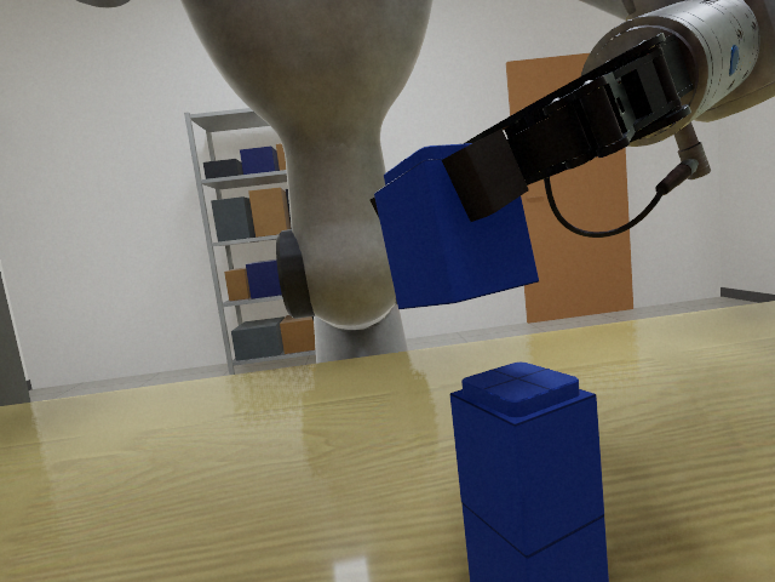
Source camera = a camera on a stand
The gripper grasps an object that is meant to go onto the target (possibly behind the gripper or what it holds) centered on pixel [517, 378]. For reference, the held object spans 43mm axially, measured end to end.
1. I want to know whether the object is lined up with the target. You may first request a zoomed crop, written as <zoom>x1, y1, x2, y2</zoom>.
<zoom>300, 80, 710, 490</zoom>
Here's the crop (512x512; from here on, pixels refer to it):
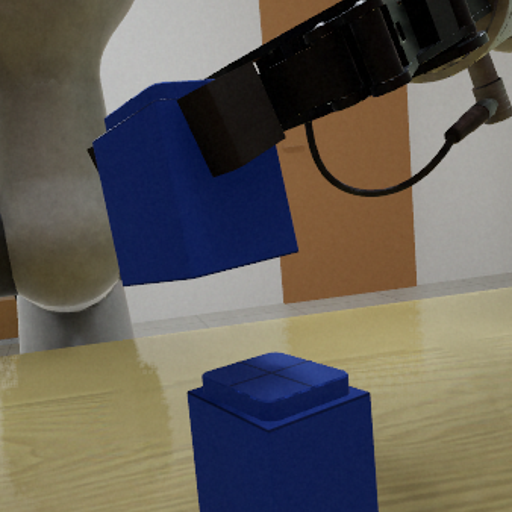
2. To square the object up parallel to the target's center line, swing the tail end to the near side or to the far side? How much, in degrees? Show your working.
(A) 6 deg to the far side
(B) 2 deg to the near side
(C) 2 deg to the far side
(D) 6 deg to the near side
If it were straight, the object would be seen about 81° from end-on
It's seen about 87° from end-on
Its tail end leans 87 - 81 = 6° to the far side, so its leading end points to the near side
Answer: D
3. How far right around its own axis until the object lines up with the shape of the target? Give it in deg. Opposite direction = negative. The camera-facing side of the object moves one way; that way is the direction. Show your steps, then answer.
Across its leading end, its midline runs from (153, 283) to (254, 258)
Matched to the target, that would run from (152, 283) to (256, 258)
So it's rolled about 3° right
Answer: -3
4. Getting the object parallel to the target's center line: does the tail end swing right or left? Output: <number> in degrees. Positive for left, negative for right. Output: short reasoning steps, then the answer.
Leading end at (206, 270)
30 mm back along its center line: (181, 151)
If it were straight, that would be at (194, 147)
The difference has a component of 14.3 px left
At about 4.16 px/mm, that's 14.3 / 4.16 = 3.4 mm
Its tail end leans asin(3.4 / 30) = 7° that way, so its leading end points right
Answer: -7
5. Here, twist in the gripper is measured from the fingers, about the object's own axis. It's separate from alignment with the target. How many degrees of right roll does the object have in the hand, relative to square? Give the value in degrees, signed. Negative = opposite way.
-6
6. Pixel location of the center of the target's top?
(271, 372)
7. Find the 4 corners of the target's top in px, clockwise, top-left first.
(195, 372), (275, 349), (355, 372), (267, 403)
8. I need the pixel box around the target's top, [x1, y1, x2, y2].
[195, 349, 355, 403]
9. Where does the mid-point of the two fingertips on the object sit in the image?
(158, 153)
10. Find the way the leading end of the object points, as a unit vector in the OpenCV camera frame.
[0.21, 0.98, 0.01]
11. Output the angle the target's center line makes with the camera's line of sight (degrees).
70 deg
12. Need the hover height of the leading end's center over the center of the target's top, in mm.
26.9 mm
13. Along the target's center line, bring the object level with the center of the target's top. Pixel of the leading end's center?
(217, 374)
